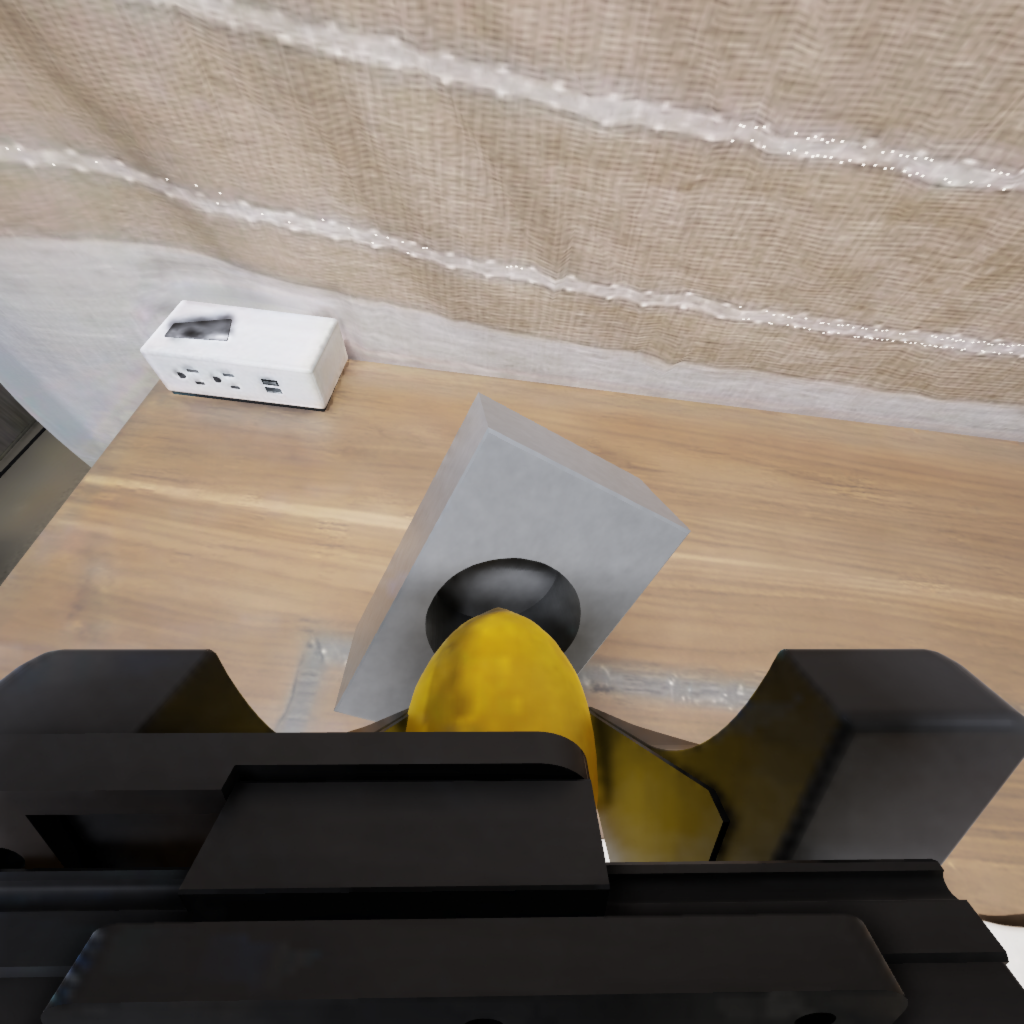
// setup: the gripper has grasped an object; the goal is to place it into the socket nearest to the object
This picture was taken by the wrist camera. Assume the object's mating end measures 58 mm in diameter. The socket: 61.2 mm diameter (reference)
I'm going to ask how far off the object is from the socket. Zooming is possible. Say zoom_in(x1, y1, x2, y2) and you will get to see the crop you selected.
zoom_in(380, 480, 700, 800)
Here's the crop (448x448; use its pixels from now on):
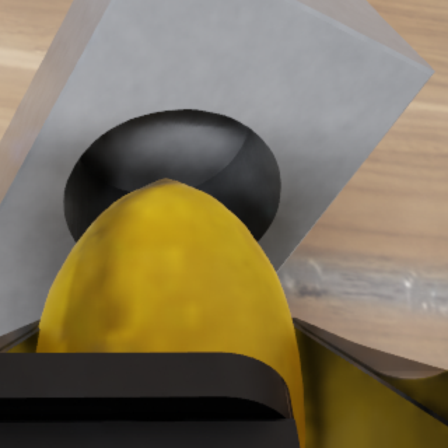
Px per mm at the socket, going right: 3.6

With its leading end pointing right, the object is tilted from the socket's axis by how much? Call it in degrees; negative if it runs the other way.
+8

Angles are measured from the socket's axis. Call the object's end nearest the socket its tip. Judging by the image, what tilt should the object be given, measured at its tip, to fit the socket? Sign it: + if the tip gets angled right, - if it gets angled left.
-8°

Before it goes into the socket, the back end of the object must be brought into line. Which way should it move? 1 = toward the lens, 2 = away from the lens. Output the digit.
1

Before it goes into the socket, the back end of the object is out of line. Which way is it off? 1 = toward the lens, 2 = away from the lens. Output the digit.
2
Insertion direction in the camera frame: [-0.12, -0.45, 0.89]
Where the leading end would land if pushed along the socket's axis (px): (164, 173)

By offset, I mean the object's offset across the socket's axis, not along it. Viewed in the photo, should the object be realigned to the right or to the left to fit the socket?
Right

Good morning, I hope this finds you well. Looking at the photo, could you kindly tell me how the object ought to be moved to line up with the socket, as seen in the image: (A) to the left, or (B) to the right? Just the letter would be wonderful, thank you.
B

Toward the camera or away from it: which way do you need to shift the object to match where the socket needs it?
Away
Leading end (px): (165, 179)
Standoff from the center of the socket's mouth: 2.7 mm
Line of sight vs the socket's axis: 41 deg
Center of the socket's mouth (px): (174, 201)
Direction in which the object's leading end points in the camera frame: [-0.02, -0.76, 0.64]
